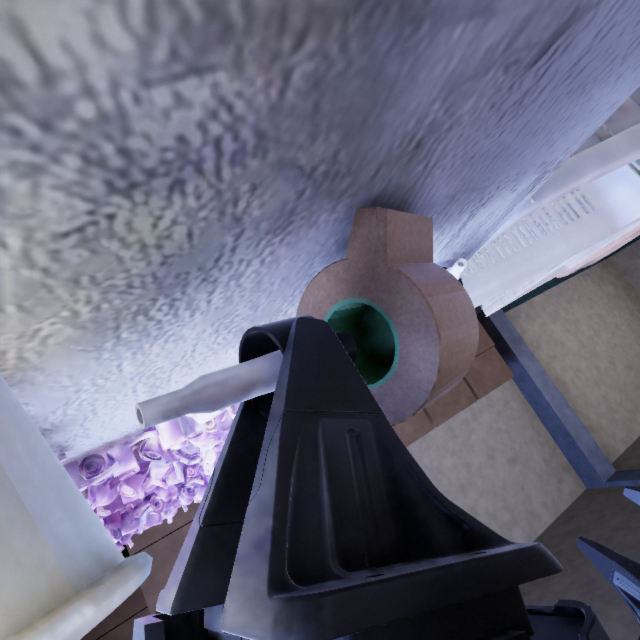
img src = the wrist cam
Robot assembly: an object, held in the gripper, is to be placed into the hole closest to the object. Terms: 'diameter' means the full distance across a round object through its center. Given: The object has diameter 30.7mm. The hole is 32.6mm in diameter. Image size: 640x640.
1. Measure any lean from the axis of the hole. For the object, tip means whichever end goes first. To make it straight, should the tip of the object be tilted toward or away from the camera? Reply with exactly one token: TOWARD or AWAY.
AWAY
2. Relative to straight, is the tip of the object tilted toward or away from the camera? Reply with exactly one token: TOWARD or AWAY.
TOWARD
